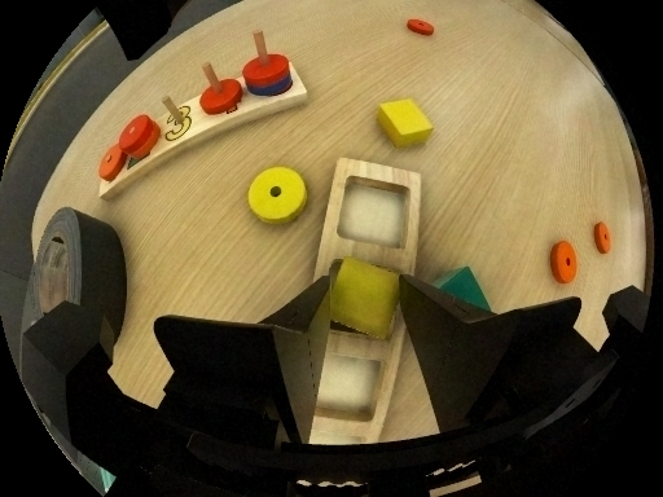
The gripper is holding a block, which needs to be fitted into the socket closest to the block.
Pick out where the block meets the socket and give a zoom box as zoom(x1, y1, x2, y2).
zoom(280, 220, 430, 370)
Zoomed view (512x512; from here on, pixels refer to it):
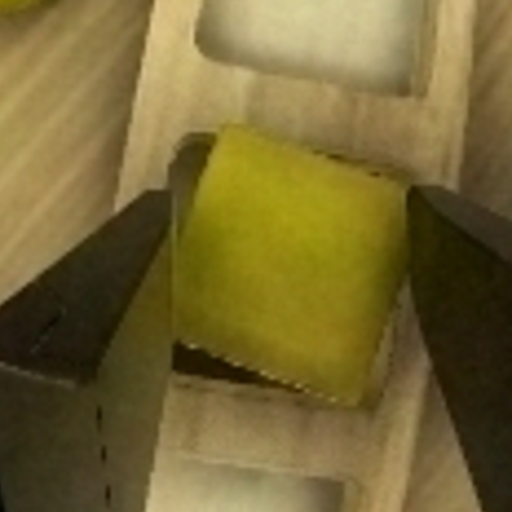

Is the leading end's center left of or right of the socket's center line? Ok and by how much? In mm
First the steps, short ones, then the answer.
Leading end at (283, 269), socket at (280, 273)
Gap along the axis ≈ 3.6 mm
Pushed straight in, it lands at (280, 269)
Its miss has a component of 0.0 px right
Scale that way ≈ 6.43 px/mm
Offset = 0.0 / 6.43 = 0.0 mm
Answer: 0.0 mm

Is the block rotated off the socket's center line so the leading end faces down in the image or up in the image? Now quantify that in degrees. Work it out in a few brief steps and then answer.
Leading end at (283, 269)
10 mm back along its center line: (290, 260)
If it were straight, that would be at (292, 270)
The difference has a component of 10.1 px up in the image
At about 7.24 px/mm, that's 10.1 / 7.24 = 1.4 mm
Its rear end leans asin(1.4 / 10) = 8° that way, so its leading end points down in the image
Answer: Down, 8°

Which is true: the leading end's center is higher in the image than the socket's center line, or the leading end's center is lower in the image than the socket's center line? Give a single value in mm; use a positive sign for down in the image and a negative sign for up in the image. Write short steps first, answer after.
Leading end at (283, 269), socket at (280, 273)
Gap along the axis ≈ 3.6 mm
Pushed straight in, it lands at (280, 269)
Its miss has a component of 4.6 px up in the image
Scale that way ≈ 6.45 px/mm
Offset = 4.6 / 6.45 = 0.7 mm
Answer: -0.7

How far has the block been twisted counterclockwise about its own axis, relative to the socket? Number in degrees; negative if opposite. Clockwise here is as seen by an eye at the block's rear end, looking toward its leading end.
-12

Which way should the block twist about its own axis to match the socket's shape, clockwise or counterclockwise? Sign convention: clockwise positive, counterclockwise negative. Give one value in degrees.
-12

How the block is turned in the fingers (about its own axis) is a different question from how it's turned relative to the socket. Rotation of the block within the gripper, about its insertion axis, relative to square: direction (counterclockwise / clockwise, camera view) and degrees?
clockwise, 22°

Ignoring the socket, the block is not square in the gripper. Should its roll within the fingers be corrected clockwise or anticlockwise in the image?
Anticlockwise
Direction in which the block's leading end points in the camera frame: [0.03, 0.33, 0.94]
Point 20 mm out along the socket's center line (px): (299, 276)
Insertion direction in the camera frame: [0.00, 0.20, 0.98]
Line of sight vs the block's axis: 9°
